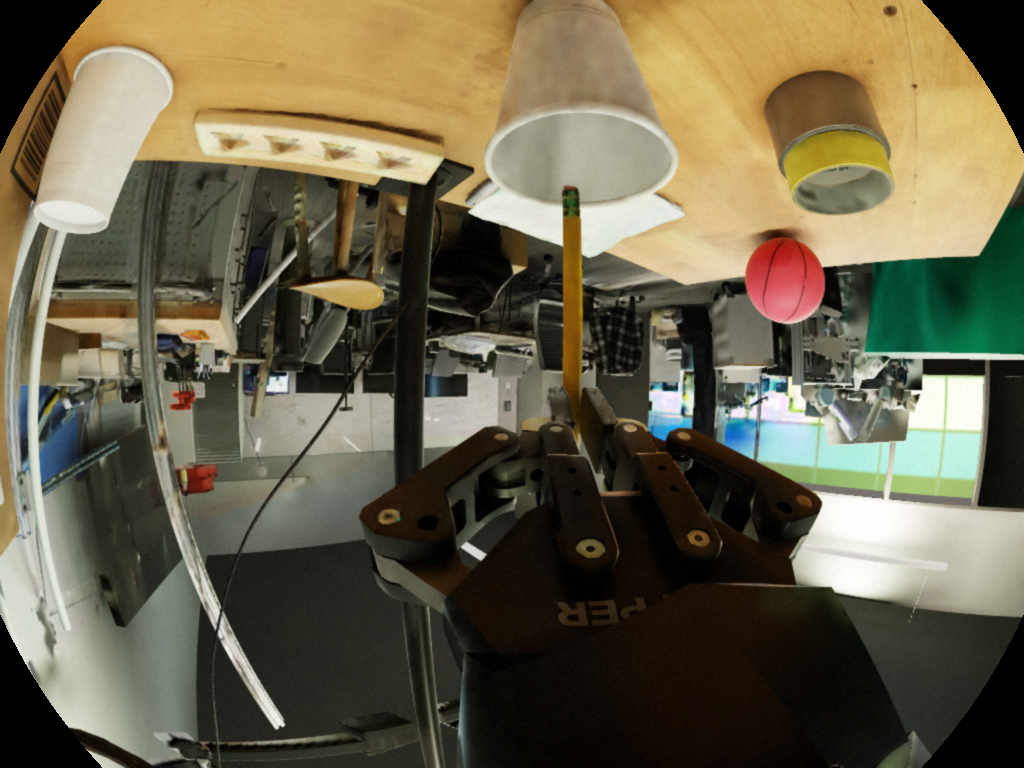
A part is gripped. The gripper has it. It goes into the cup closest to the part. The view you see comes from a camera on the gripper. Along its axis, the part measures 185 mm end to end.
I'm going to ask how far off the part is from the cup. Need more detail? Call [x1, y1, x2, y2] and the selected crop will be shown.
[360, 0, 700, 340]
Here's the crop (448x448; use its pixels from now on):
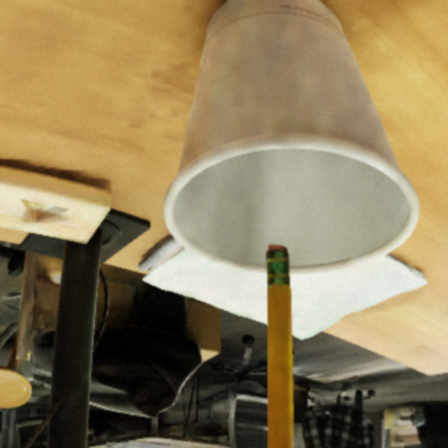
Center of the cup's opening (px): x=291, y=222
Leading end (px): x=277, y=245
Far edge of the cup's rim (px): x=292, y=272
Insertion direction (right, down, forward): [0.02, -1.00, -0.01]
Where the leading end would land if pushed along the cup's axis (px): x=277, y=245
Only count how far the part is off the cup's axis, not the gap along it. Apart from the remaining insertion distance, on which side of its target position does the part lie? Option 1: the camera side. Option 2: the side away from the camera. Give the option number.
2
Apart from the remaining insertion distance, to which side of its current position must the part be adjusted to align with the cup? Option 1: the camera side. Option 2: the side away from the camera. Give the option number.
1
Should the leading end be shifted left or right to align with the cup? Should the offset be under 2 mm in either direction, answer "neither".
Right
